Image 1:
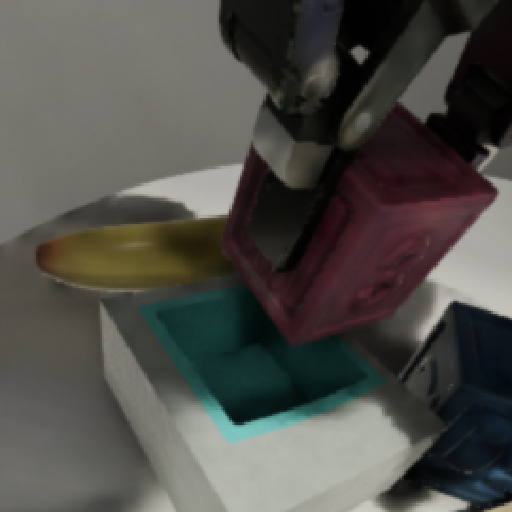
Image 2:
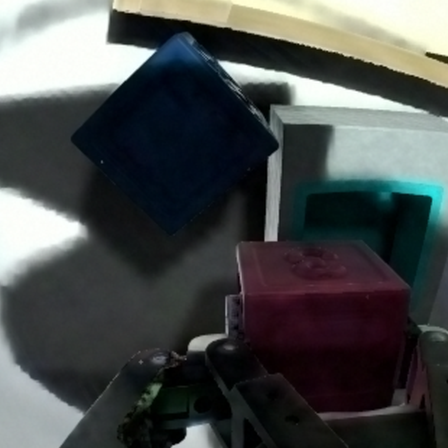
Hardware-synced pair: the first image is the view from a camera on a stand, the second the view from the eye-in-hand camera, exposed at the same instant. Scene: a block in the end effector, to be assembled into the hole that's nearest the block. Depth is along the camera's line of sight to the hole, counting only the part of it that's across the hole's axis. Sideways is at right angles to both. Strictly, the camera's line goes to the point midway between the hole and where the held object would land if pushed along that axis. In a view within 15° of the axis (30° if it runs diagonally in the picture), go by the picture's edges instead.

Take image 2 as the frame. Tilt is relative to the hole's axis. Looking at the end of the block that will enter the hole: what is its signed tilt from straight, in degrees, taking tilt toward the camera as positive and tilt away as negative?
-10°
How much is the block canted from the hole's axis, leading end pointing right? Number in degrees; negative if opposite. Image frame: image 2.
-4
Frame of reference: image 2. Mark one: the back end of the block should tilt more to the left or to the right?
left
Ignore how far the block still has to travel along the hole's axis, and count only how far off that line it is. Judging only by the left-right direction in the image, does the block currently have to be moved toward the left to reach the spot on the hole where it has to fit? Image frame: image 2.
No
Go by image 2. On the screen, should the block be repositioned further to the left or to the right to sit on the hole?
It should be repositioned further to the right.
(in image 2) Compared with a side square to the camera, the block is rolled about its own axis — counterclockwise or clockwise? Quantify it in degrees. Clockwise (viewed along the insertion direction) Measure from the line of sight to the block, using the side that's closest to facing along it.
clockwise, 23°
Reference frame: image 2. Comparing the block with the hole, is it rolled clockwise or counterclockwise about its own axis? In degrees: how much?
counterclockwise, 1°
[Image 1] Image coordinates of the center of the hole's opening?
(260, 344)
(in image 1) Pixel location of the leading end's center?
(305, 283)
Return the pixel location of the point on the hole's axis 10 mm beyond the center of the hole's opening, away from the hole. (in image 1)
(267, 322)
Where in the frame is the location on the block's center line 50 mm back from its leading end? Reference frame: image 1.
(380, 151)
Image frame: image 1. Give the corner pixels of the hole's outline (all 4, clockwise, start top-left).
(153, 311), (277, 286), (371, 379), (237, 430)
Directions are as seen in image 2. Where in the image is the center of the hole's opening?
(363, 254)
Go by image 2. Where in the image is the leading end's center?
(298, 299)
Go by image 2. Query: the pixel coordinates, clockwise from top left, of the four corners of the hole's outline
(307, 190), (433, 193), (407, 305), (295, 310)
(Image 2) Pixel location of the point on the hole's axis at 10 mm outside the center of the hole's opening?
(370, 265)
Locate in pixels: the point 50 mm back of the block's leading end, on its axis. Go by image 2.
(324, 361)
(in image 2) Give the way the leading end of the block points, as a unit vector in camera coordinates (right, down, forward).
[-0.01, -0.29, 0.96]
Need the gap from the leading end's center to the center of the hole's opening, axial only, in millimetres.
10 mm
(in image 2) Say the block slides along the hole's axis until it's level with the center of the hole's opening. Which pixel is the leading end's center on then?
(295, 286)
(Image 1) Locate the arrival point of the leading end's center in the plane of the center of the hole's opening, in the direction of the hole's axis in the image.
(297, 303)
